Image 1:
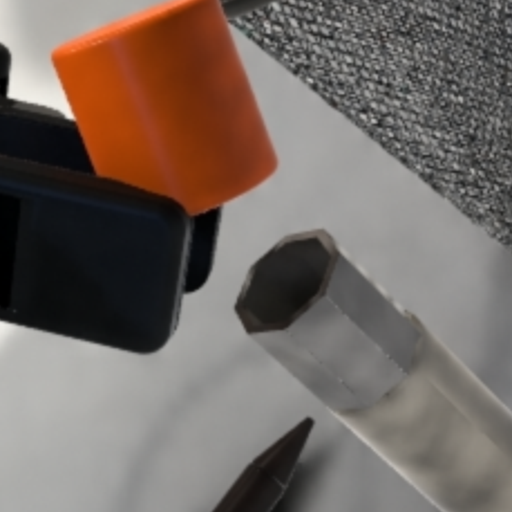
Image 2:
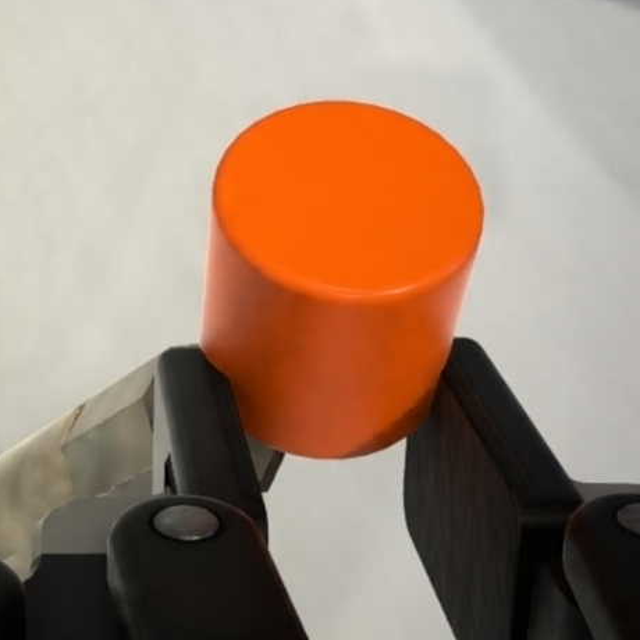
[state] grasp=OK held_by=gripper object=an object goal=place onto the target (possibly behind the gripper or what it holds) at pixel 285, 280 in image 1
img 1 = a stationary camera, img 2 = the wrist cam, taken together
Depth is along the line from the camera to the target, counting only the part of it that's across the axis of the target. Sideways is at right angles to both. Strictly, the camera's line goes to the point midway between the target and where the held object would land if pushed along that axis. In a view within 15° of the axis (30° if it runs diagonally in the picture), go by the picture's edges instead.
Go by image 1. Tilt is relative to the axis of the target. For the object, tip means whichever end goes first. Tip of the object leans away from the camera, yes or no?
No
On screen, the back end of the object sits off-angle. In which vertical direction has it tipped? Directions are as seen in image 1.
Up
